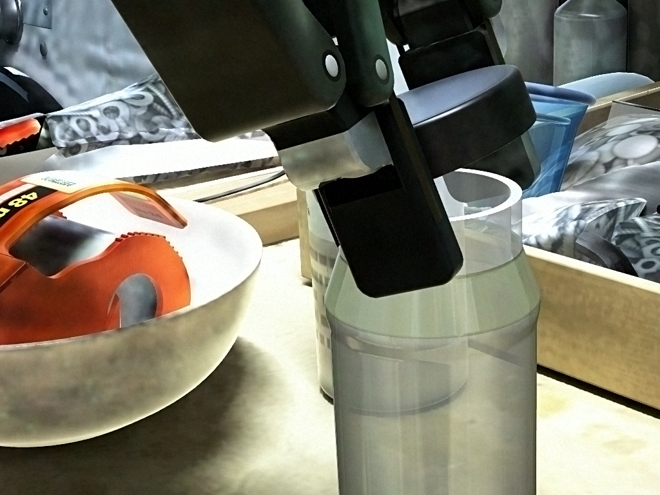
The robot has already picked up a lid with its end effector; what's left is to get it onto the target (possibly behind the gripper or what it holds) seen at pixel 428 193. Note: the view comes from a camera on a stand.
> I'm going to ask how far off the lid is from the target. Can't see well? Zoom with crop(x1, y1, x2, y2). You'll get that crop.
crop(240, 0, 640, 400)
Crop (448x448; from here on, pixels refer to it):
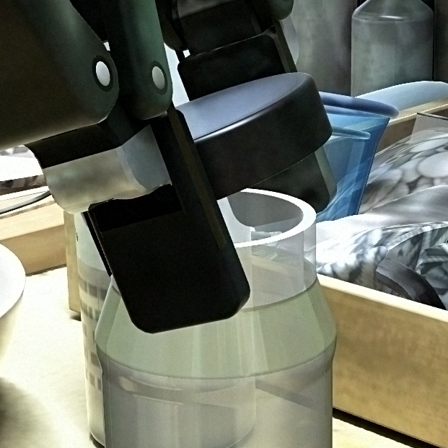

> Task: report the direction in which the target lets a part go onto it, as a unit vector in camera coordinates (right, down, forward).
[0.05, 0.94, 0.33]

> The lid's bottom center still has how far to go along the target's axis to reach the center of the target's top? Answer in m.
0.0093 m

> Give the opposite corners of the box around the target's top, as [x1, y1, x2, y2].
[108, 187, 315, 249]

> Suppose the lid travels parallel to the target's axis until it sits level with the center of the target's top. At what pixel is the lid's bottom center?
(208, 223)

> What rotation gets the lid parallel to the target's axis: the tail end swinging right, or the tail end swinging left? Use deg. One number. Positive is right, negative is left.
19

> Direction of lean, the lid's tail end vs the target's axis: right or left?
Left

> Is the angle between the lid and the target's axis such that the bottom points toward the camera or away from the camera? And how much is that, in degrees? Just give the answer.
Toward, 5 degrees

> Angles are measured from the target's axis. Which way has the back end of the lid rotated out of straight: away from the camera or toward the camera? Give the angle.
Away from the camera, 5°

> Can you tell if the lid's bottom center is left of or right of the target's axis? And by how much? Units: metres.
Left, 0.0006 m

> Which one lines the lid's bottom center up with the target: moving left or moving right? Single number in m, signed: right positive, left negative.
0.0006

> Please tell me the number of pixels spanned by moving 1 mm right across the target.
5.2

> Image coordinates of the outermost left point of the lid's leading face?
(85, 221)

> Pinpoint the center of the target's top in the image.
(211, 216)

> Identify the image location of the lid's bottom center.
(207, 176)

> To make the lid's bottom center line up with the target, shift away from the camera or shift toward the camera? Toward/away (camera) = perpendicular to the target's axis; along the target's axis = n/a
Away

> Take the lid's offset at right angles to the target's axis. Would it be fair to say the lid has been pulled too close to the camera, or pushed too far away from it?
pulled

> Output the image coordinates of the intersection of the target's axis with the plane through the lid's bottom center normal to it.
(210, 170)

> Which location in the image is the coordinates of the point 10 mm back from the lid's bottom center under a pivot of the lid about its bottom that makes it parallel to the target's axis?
(205, 125)
